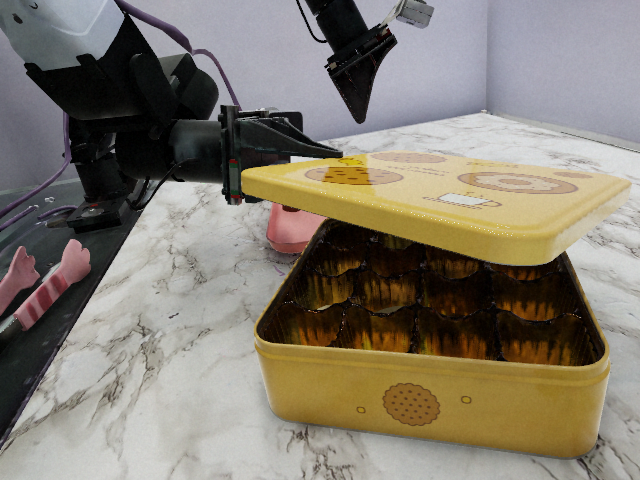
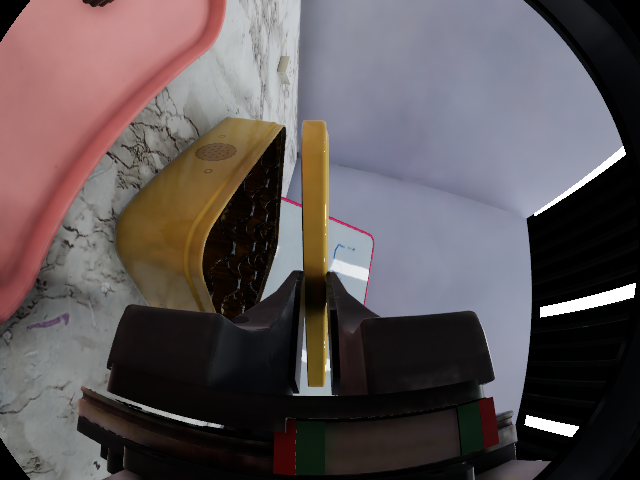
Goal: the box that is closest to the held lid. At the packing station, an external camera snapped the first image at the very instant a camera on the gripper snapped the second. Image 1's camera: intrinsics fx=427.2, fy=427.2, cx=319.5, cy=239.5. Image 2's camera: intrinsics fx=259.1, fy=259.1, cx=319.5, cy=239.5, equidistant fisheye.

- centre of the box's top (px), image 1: (420, 264)
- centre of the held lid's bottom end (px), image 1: (433, 193)
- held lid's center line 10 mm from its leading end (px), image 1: (435, 178)
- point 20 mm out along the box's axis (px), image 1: (419, 237)
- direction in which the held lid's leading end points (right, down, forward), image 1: [-0.02, 0.95, 0.32]
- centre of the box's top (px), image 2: (258, 248)
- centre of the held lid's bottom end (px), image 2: (310, 242)
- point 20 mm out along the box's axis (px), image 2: (279, 252)
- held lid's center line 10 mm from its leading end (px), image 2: (321, 242)
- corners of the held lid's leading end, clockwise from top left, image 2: (300, 113), (313, 144), (314, 288), (307, 398)
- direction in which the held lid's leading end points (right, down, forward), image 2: [-1.00, 0.00, 0.01]
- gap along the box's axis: 45.8 mm
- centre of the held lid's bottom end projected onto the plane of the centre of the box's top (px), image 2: (260, 232)
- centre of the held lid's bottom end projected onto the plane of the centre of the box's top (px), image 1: (435, 256)
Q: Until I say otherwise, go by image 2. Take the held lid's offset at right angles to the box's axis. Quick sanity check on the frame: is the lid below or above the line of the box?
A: Above
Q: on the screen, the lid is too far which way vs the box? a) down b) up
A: b
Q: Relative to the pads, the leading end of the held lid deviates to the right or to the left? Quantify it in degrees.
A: 89.9° left
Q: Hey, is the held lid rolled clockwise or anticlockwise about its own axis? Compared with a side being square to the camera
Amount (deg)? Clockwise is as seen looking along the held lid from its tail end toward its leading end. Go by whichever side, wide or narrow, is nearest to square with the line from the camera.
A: 16.9° anticlockwise
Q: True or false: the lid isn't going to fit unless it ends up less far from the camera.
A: False
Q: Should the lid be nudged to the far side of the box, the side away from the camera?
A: Yes
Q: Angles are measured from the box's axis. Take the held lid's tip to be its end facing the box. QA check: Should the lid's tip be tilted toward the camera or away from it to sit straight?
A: The tip should be tilted 1.7° toward the camera.
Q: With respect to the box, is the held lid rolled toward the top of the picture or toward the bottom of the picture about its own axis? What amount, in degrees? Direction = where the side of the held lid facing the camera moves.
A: 27.5° up
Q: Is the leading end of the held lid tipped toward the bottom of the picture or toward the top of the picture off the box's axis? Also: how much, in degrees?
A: 11.2° down
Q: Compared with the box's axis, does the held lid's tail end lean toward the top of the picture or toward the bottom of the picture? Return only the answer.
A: up
